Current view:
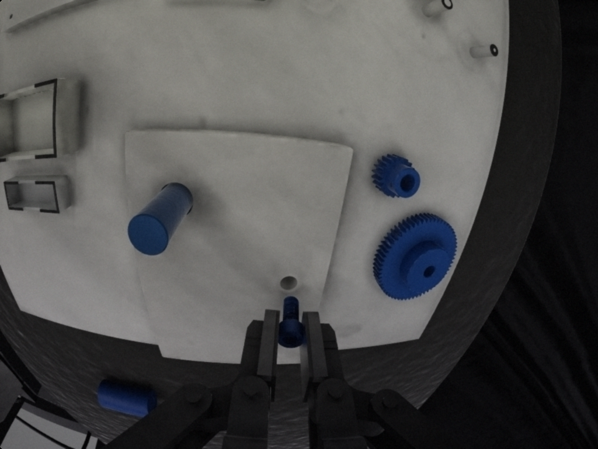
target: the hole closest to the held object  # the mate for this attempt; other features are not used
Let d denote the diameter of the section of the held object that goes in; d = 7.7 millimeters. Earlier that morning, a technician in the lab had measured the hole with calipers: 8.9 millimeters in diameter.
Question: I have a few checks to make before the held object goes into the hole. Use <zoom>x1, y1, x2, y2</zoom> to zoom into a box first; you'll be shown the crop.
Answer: <zoom>240, 250, 340, 350</zoom>
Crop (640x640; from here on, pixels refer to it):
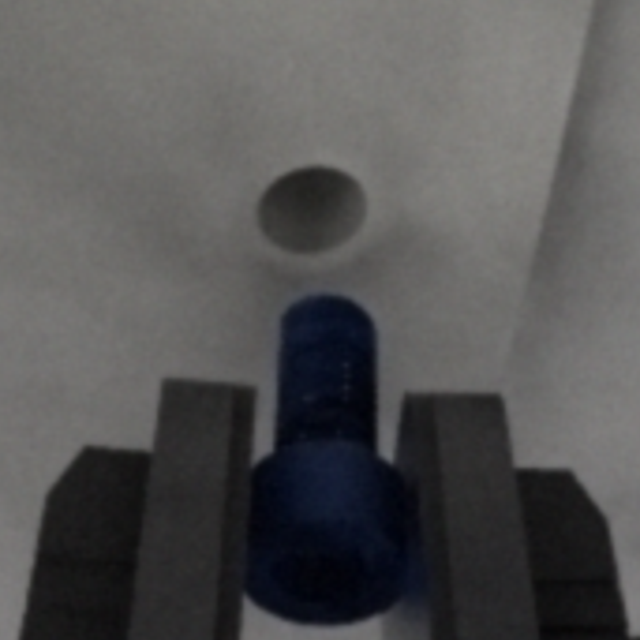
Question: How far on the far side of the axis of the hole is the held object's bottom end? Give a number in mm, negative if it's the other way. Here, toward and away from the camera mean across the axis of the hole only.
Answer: +4.8
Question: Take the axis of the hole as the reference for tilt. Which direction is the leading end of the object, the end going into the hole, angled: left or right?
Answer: right
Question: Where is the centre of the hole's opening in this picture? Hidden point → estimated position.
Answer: (312, 212)
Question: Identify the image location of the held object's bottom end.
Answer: (328, 327)
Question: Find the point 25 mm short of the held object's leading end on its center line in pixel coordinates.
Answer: (323, 560)
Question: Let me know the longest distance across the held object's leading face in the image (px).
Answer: 98 px
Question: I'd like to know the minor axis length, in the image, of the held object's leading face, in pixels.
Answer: 72 px
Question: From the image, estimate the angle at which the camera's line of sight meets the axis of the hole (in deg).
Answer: 38°
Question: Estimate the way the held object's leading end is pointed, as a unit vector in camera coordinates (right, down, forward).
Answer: [-0.01, -0.41, 0.91]
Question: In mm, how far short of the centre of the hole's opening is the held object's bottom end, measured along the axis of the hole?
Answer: 9.3 mm
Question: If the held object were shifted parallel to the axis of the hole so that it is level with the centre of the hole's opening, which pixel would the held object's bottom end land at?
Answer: (314, 256)
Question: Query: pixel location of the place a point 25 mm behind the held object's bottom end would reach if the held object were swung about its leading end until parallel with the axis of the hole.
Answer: (376, 559)
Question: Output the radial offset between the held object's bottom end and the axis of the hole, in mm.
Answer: 4.8 mm
